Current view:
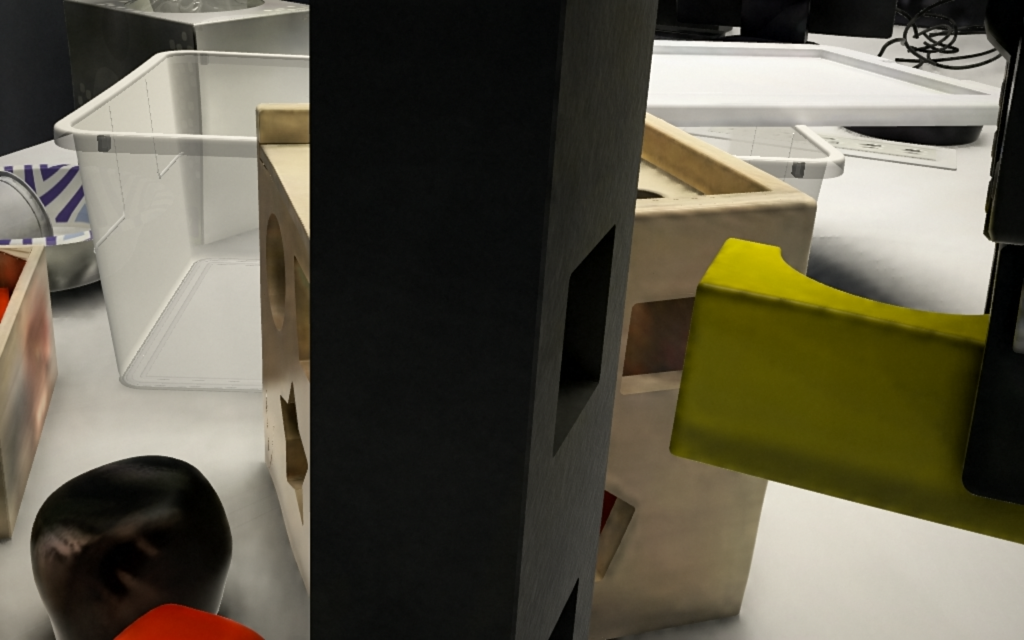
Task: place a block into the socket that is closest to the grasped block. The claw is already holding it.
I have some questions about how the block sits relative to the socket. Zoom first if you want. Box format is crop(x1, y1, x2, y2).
crop(444, 10, 1024, 590)
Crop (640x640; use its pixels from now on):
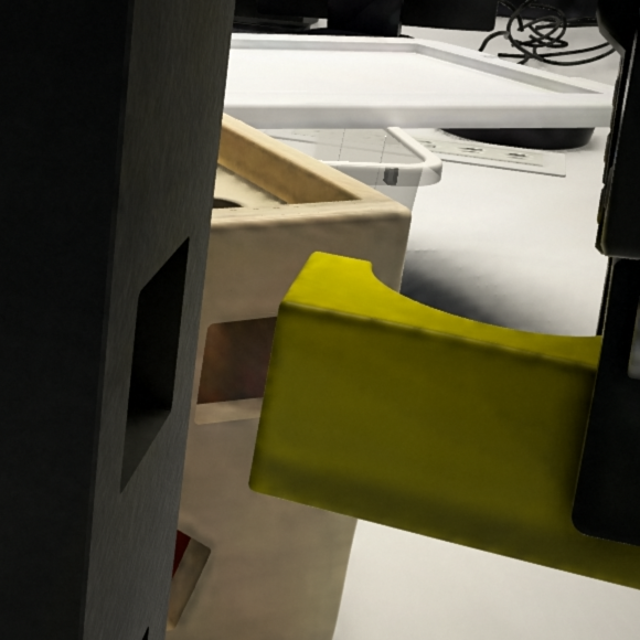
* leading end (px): [280, 365]
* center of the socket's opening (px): [156, 360]
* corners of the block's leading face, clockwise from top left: [311, 248], [281, 420], [245, 491], [278, 298]
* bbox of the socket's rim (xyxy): [119, 235, 189, 495]
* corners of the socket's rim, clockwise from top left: [189, 235], [171, 416], [119, 495], [137, 290]
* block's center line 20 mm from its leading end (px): [407, 393]
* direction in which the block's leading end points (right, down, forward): [-0.94, -0.21, 0.28]
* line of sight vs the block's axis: 83°
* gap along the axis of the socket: 19 mm
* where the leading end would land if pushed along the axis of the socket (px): [164, 344]
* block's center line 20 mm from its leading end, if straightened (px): [408, 389]

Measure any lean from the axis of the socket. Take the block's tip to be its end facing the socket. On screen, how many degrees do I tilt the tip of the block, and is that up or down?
2°, down

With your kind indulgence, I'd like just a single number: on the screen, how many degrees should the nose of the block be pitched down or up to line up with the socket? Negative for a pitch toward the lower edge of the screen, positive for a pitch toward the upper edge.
-2°

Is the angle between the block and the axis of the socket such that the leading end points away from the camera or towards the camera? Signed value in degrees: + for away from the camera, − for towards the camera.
0

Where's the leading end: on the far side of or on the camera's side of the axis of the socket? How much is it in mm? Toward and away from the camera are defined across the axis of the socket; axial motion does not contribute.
4 mm to the far side

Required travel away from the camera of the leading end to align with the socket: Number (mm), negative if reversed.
-4
